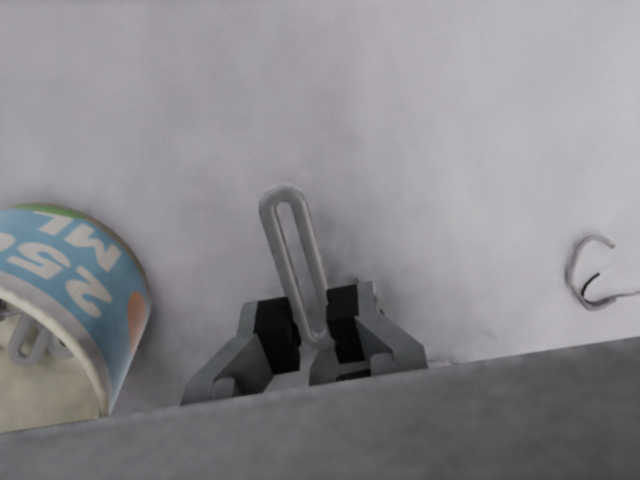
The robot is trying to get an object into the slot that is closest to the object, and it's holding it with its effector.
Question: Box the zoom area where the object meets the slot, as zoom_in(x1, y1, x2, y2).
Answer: zoom_in(220, 190, 430, 400)
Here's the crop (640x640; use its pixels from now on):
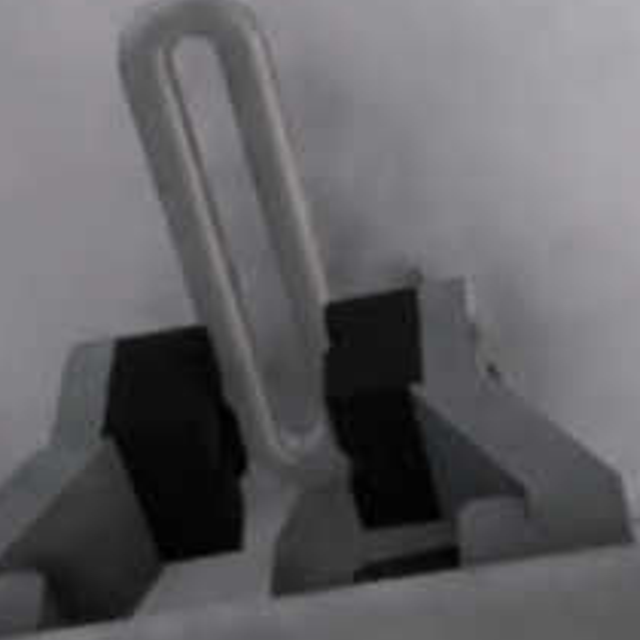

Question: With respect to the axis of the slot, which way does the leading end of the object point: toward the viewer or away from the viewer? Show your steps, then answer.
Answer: If it were straight, the object would be seen about 55° from end-on
It's seen about 50° from end-on
Its tail end leans 55 - 50 = 5° toward the viewer, so its leading end points away from the viewer
So: Away

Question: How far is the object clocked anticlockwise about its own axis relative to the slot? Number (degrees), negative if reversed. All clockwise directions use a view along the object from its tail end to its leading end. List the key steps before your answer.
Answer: Across its leading end, its midline runs from x=281, y=488 to x=354, y=468
Matched to the slot, that would run from x=281, y=484 to x=354, y=472
So it's rolled about 10° anticlockwise
So: +10

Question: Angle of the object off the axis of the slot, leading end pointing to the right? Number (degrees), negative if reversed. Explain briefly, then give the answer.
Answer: Leading end at x=317, y=478
50 mm back along its center line: x=201, y=80
If it were straight, that would be at x=168, y=71
The difference has a component of 28.5 px to the right
At about 10.51 px/mm, that's 28.5 / 10.51 = 2.7 mm
Its tail end leans asin(2.7 / 50) = 3° that way, so its leading end points to the left
So: -3

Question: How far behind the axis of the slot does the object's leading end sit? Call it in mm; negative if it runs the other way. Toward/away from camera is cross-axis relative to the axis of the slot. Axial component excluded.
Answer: +10.5

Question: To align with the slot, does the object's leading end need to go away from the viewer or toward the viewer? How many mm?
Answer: 10.5 mm toward

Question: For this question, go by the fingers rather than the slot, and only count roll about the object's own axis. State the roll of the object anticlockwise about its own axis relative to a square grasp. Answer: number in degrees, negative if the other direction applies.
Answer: +10

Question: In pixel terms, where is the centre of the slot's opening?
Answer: x=424, y=567

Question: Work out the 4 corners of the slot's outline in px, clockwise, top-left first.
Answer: x=353, y=565, x=496, y=535, x=499, y=569, x=352, y=599

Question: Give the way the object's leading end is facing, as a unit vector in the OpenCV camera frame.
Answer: [0.22, 0.84, 0.49]

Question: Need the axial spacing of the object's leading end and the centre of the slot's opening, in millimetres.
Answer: 7.9

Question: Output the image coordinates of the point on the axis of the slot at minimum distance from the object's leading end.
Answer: x=404, y=509
